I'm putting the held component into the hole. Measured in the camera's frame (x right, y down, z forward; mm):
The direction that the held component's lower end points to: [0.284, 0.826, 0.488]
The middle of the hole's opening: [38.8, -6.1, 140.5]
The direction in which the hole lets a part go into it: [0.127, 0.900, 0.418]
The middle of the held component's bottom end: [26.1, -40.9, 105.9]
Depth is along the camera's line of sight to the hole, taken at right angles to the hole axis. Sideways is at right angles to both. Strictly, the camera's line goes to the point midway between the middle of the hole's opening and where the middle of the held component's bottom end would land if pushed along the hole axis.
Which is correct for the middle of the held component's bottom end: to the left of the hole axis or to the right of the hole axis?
Left
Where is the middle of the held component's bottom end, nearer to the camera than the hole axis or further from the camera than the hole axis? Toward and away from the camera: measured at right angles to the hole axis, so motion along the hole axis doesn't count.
Nearer
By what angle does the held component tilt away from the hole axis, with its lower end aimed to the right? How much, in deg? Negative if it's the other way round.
+7.7
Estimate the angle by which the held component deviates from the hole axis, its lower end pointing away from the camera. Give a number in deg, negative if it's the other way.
+7.5
